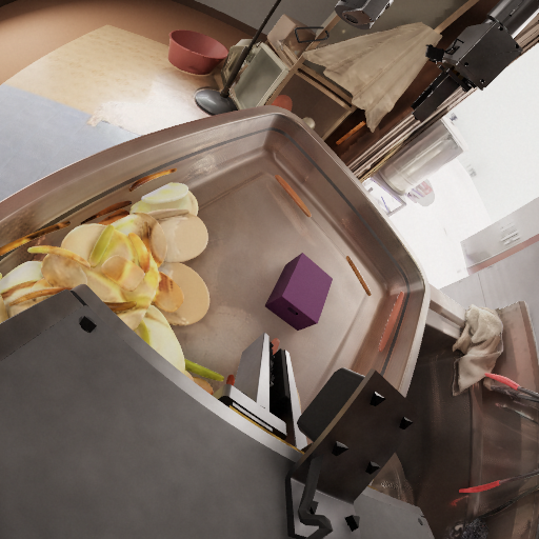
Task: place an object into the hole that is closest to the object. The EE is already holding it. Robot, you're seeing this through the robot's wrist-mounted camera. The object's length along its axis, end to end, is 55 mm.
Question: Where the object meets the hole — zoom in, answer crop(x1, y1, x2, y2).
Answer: crop(240, 280, 350, 390)
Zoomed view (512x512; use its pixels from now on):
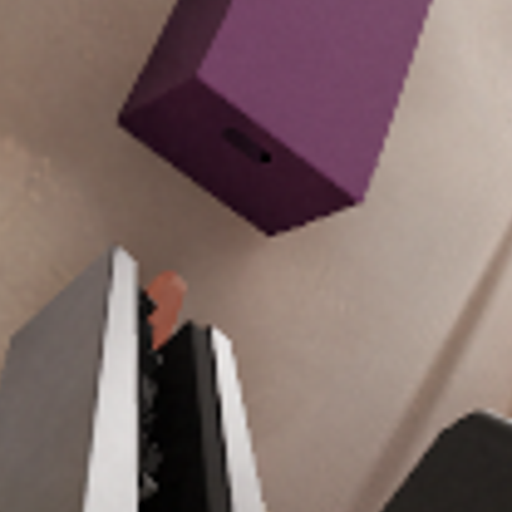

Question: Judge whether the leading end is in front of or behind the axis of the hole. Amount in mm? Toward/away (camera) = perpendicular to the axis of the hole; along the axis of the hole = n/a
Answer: Behind, 5 mm

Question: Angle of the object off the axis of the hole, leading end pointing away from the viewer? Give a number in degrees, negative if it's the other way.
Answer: 0

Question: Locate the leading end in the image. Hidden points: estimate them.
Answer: (176, 274)

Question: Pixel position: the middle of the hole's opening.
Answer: (246, 145)

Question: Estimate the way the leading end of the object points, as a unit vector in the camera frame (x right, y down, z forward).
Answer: [0.43, -0.66, 0.61]

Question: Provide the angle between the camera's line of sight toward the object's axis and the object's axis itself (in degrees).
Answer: 64°

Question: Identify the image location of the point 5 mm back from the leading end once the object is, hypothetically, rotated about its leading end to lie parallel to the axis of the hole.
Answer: (163, 303)

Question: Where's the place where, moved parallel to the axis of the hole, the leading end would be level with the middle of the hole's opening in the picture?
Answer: (228, 156)

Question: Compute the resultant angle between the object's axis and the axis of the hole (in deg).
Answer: 3°
